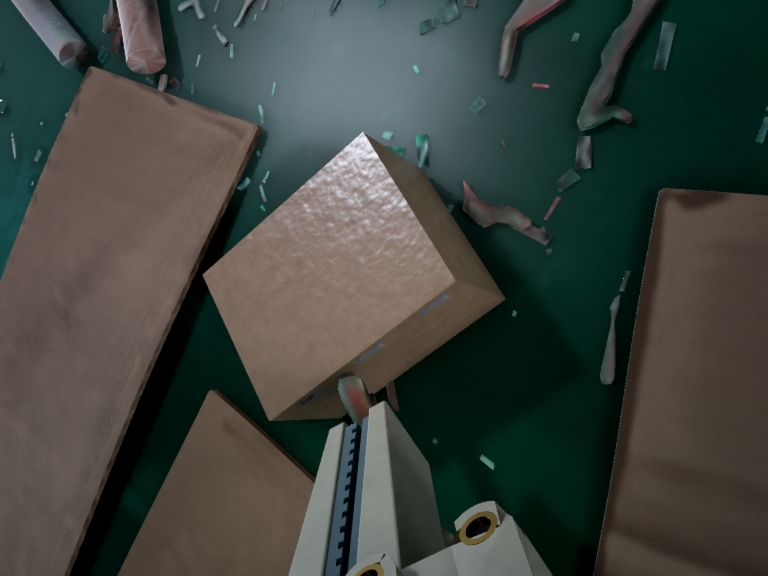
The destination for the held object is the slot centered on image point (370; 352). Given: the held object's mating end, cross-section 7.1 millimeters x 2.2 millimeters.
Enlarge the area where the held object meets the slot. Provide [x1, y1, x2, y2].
[290, 300, 430, 440]
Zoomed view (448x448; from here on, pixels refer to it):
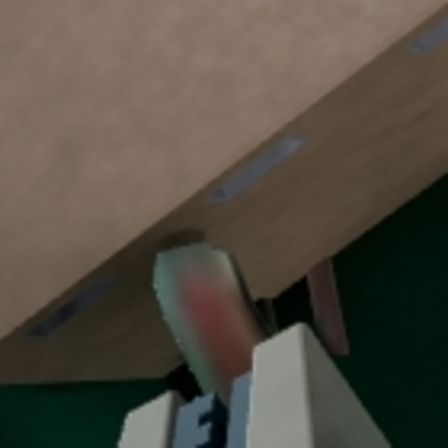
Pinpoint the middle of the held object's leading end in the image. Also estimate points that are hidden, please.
(174, 244)
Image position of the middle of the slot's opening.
(256, 169)
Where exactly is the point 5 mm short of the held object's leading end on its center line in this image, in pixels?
(205, 300)
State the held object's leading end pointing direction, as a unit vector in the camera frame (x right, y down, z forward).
[-0.49, -0.84, 0.25]
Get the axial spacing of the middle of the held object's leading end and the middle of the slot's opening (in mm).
1.3
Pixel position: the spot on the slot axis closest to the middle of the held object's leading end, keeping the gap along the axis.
(264, 183)
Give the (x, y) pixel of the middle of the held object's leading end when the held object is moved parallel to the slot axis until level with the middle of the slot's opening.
(167, 230)
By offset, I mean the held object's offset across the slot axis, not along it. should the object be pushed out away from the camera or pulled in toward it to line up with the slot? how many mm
pulled in toward the camera, 2.8 mm
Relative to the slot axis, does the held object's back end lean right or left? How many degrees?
1.1° right
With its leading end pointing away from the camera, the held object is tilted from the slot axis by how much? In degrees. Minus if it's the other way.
-8.1
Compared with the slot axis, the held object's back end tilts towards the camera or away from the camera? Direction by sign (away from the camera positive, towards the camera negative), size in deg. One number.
8.1
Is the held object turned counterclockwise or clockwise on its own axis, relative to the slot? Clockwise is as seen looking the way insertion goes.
clockwise
